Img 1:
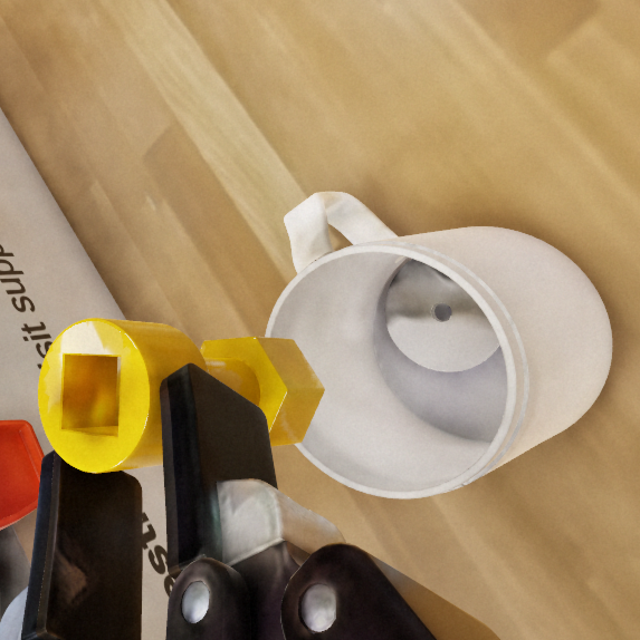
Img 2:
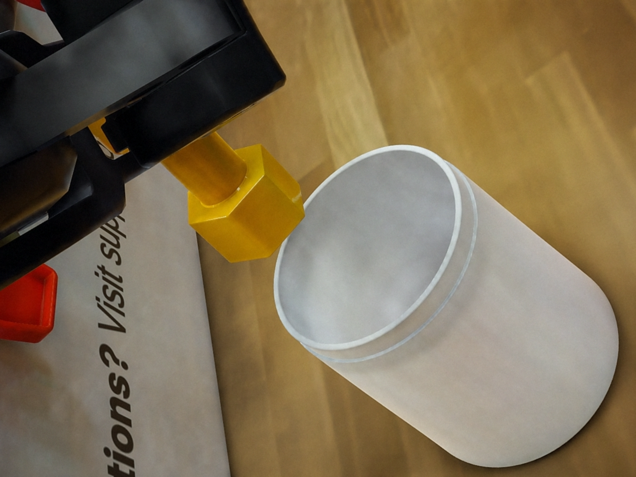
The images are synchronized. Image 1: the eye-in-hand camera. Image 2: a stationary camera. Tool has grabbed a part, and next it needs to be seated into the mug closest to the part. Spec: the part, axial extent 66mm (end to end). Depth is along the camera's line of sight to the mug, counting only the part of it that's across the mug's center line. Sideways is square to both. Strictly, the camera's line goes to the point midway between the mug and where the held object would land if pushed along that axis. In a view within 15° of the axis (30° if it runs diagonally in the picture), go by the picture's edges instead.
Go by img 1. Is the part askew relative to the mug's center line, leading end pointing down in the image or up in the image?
Down
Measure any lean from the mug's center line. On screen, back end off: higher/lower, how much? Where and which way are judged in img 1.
Higher, 7.2°
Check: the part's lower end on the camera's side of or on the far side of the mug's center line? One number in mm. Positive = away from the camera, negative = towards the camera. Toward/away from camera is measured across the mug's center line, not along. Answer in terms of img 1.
18
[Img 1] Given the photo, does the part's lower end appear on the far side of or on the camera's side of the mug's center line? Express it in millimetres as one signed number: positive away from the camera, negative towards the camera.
18
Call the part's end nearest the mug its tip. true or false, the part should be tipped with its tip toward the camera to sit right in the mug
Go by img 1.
true
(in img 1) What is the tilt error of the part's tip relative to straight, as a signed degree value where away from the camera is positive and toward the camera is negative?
+3.0°
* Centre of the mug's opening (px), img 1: [375, 370]
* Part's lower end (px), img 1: [271, 391]
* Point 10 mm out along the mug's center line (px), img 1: [357, 375]
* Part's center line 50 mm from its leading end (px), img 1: [145, 394]
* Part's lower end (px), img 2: [265, 224]
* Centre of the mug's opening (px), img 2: [362, 243]
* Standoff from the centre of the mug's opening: 20 mm
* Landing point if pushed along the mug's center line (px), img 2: [310, 257]
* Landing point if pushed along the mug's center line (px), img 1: [309, 380]
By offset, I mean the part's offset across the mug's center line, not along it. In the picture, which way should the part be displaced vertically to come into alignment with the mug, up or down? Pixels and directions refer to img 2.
Up
